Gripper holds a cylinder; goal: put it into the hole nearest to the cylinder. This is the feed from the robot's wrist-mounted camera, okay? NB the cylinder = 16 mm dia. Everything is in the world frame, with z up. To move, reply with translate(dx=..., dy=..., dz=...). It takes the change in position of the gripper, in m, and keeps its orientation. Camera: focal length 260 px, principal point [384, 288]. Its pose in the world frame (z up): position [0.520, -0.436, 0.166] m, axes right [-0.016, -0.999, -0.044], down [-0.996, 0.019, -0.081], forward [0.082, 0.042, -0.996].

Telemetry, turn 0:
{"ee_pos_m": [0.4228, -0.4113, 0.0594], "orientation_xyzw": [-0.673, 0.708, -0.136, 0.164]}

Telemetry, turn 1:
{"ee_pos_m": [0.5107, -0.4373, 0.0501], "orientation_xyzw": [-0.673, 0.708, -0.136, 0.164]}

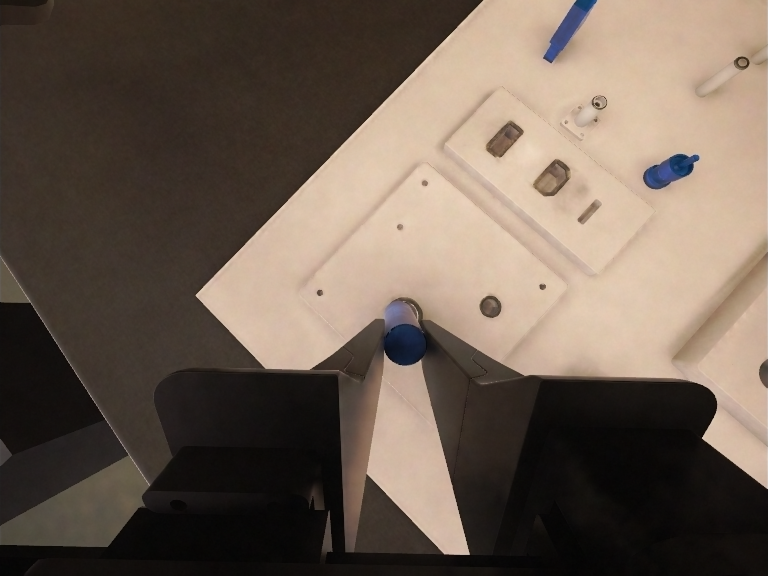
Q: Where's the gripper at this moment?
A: [0.5107, -0.4373, 0.0501]
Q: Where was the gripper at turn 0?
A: [0.4228, -0.4113, 0.0594]
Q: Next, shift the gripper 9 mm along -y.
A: translate(dx=0.0000, dy=-0.0090, dz=0.0000)
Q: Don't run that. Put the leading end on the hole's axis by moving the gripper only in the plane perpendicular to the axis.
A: translate(dx=-0.0010, dy=-0.0030, dz=0.0000)
